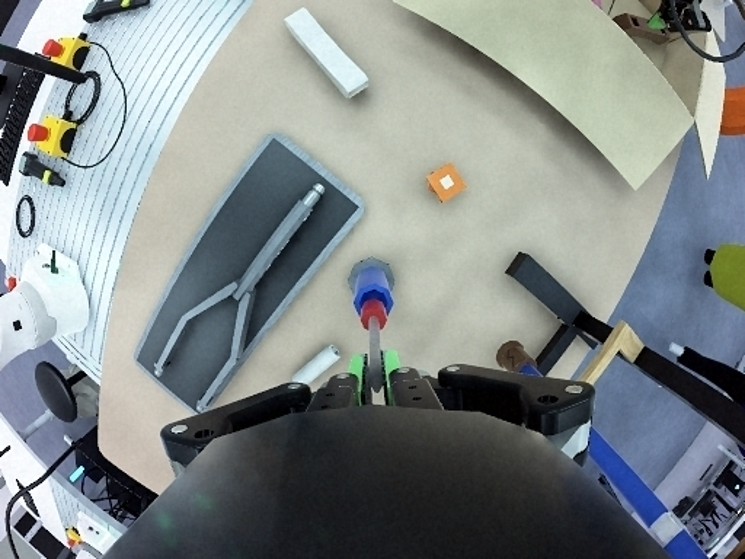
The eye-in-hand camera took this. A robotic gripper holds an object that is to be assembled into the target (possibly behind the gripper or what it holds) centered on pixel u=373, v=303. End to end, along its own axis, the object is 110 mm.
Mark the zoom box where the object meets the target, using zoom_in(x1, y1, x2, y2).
zoom_in(280, 240, 430, 390)
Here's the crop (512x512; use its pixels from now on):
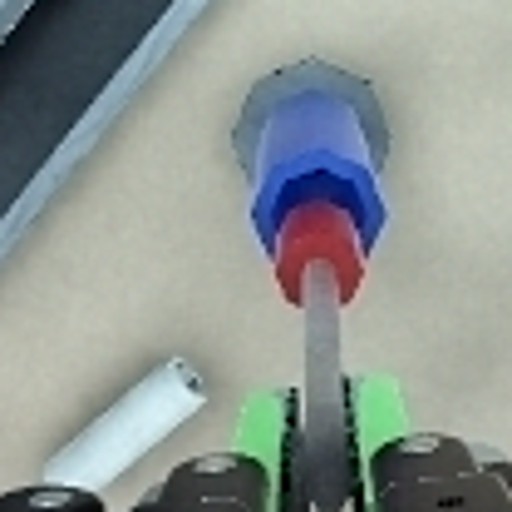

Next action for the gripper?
Swing the object's back end 2° nearer to the camera, pivoting on its leading end. Move the object 4 mm nearer to the camera. Then slide it straight in.

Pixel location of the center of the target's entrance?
[318, 215]

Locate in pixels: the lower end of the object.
[318, 239]

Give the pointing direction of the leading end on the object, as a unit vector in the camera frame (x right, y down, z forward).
[-0.01, -0.26, 0.97]

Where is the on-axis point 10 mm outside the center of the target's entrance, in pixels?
[319, 228]

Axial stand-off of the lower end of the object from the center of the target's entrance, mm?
Hard to tell from this far: probably 0 to 23 mm. A closer look would settle it.

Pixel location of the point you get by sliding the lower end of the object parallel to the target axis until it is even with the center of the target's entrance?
[317, 232]
